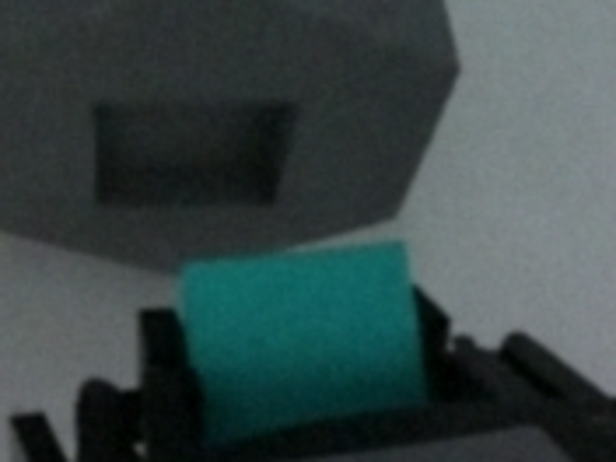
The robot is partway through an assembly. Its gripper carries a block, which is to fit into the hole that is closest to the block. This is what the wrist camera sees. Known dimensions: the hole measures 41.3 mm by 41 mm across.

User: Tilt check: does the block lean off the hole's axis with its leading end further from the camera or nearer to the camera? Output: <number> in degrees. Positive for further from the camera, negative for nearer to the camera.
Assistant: -13
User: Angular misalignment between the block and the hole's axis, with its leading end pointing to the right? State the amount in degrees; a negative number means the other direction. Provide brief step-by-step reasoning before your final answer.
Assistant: Leading end at [282, 275]
20 mm back along its center line: [292, 378]
If it were straight, that would be at [288, 373]
The difference has a component of 4.5 px to the right
At about 5.43 px/mm, that's 4.5 / 5.43 = 0.8 mm
Its rear end leans asin(0.8 / 20) = 2° that way, so its leading end points to the left
Answer: -2
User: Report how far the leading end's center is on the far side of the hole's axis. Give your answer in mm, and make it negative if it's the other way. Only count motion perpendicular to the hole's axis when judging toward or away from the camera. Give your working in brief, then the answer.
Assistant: Leading end at [282, 275], hole at [189, 158]
Gap along the axis ≈ 30.9 mm
Pushed straight in, it lands at [270, 140]
Its miss has a component of 11.8 px nearer to the camera
Scale that way ≈ 2.55 px/mm
Offset = 11.8 / 2.55 = 4.6 mm
Answer: -4.6
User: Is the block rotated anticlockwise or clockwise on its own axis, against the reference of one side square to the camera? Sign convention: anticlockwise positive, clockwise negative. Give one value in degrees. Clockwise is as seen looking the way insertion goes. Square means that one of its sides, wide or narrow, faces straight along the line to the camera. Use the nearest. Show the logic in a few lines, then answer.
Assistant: Across its leading end, its midline runs from [178, 285] to [383, 264]
Square to the camera, that would run from [178, 287] to [385, 261]
So it's rolled about 8° clockwise
Answer: -8
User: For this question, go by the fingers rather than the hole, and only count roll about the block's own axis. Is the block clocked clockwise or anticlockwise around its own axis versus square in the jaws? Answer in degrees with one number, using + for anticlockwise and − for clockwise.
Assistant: 5
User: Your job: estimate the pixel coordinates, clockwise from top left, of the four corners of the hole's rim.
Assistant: [90, 102], [300, 102], [274, 205], [92, 205]
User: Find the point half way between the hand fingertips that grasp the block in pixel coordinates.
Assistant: [283, 345]
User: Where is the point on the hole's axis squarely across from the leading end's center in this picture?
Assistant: [194, 291]
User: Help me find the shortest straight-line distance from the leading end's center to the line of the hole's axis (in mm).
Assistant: 17.7
